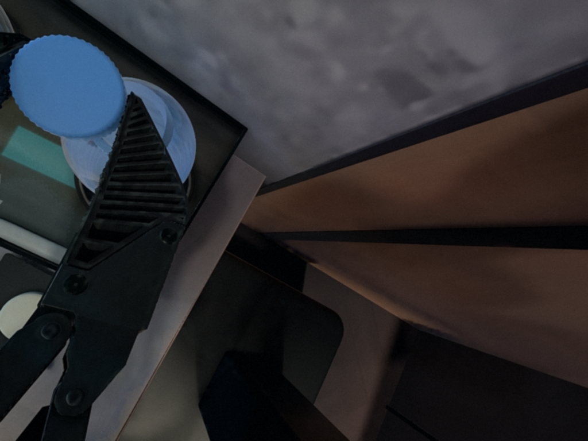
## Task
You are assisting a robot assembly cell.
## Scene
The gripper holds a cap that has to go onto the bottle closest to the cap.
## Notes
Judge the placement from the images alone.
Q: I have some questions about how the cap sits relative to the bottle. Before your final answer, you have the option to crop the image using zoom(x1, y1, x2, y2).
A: zoom(0, 0, 280, 280)
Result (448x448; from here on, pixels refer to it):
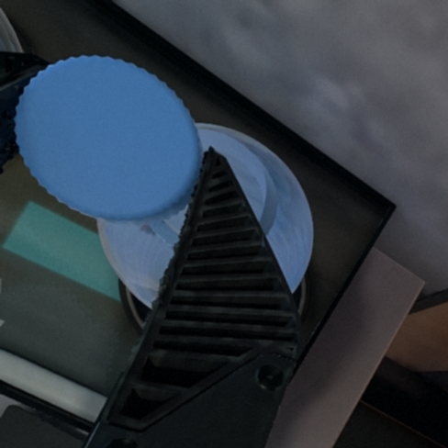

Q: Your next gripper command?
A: Tilt the cap's upper end 4 deg to the right and 10 deg away from the viewer, pivoting on its leading end. Shift the cap 15 mm to the right and 6 mm toward the viewer. Then guide it straight on.

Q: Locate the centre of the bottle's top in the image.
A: (209, 182)

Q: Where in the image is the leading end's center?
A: (125, 153)

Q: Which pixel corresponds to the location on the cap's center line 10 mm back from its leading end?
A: (115, 143)

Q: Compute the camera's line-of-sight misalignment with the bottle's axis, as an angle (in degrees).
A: 18 deg

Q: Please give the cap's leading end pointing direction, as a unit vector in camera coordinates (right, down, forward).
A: [-0.39, -0.14, 0.91]

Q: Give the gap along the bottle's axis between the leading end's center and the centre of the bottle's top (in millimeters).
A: 6 mm

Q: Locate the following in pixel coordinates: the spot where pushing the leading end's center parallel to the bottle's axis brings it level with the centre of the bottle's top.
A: (130, 164)

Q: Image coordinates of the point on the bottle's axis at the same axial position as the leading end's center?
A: (208, 173)

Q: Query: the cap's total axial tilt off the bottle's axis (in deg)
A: 10 deg
